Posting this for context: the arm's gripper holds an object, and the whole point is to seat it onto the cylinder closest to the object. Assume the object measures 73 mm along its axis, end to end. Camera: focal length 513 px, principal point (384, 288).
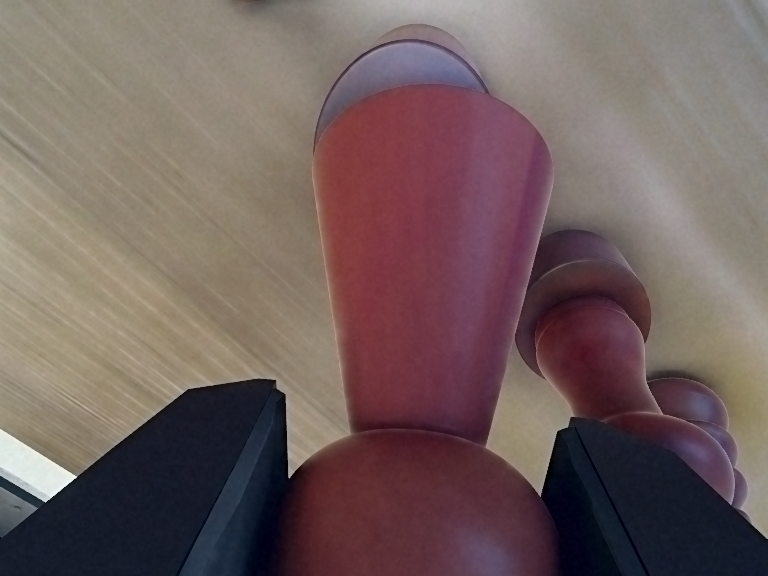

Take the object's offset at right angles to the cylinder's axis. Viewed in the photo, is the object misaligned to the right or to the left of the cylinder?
Right

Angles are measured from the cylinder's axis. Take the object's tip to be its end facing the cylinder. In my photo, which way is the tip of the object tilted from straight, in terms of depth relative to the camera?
Toward the camera
